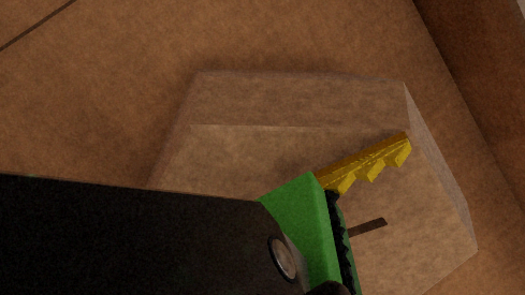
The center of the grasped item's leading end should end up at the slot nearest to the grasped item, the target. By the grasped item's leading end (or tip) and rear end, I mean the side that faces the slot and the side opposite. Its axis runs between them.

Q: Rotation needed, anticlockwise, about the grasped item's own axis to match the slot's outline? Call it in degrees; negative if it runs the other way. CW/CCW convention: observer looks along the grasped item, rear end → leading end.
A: 0.8
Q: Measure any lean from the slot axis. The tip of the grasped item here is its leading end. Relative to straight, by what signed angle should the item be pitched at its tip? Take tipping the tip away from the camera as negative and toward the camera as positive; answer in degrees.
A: +10.8°
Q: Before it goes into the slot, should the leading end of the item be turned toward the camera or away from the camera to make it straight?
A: toward
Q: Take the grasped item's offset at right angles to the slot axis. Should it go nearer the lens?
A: No
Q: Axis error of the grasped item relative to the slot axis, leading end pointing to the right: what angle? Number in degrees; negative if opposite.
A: -0.6
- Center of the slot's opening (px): (303,248)
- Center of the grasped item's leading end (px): (308,180)
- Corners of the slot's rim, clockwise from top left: (227,270), (382,216), (388,224), (234,277)
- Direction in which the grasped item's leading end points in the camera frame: [-0.02, -0.57, 0.82]
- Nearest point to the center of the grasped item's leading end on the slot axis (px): (302,261)
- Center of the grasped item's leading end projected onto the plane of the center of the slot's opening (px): (309,167)
